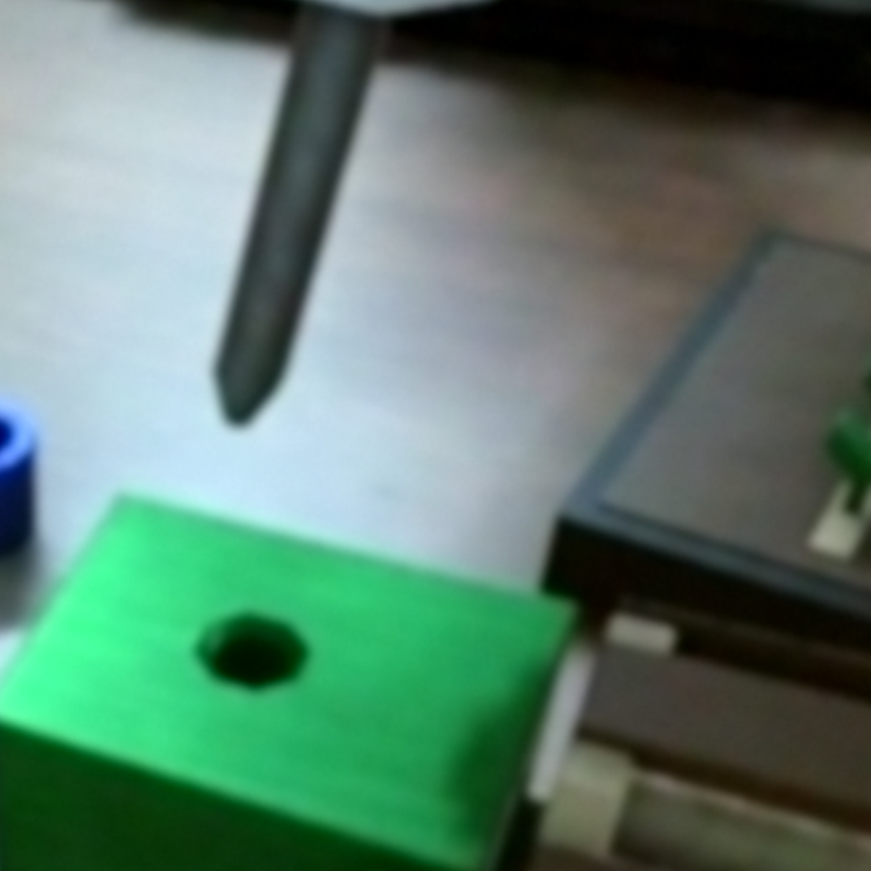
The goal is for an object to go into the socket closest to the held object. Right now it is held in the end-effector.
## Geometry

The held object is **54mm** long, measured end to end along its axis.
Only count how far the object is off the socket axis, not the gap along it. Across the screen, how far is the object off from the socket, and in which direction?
2.2 mm to the left
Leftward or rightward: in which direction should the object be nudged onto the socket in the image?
Rightward
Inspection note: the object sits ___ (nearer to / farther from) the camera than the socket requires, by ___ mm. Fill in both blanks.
Nearer to, 5.8 mm
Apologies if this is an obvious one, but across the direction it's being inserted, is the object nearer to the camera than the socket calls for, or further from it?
nearer
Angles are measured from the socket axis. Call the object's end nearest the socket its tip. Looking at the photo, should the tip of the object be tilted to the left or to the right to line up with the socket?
To the right.
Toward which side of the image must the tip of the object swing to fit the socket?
Right
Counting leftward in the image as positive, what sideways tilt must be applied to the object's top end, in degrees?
8°
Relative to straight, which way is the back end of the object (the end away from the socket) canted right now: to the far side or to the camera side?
Camera side
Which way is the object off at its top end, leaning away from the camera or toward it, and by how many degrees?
Toward the camera, 2°
